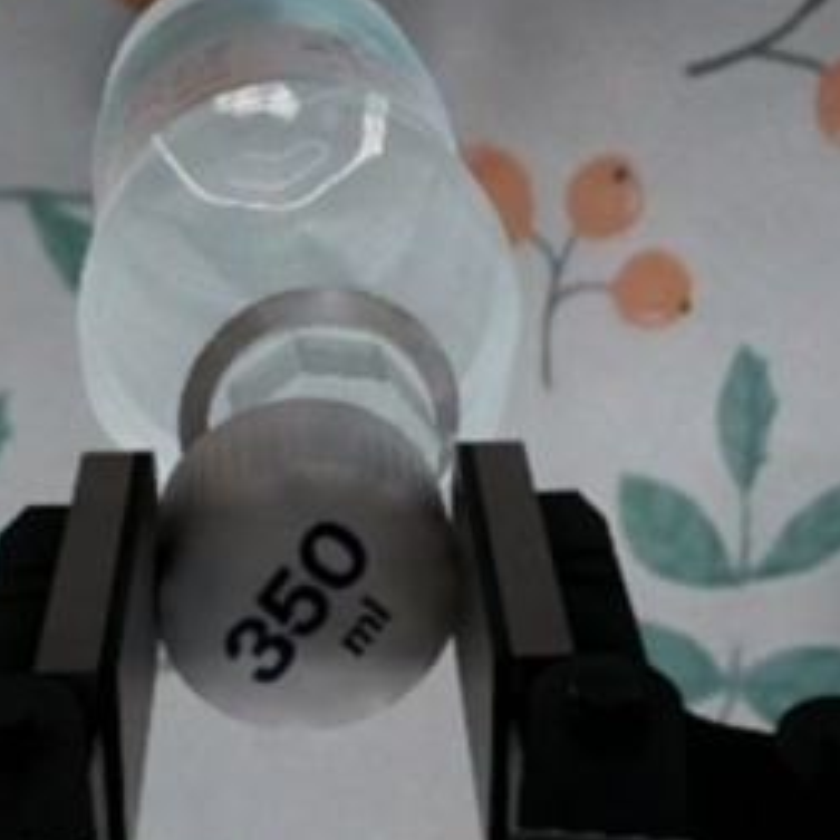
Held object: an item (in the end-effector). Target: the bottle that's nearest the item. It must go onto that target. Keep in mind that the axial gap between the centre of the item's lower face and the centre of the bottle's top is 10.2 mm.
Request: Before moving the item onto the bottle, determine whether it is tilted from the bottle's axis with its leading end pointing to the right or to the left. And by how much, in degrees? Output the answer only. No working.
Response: 0°
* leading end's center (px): [300, 527]
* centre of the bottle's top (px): [329, 476]
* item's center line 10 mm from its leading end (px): [307, 580]
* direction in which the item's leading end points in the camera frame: [-0.14, -0.29, 0.95]
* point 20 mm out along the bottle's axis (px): [344, 564]
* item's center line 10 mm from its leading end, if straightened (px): [306, 575]
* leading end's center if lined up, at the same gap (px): [337, 519]
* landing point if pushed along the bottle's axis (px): [294, 484]
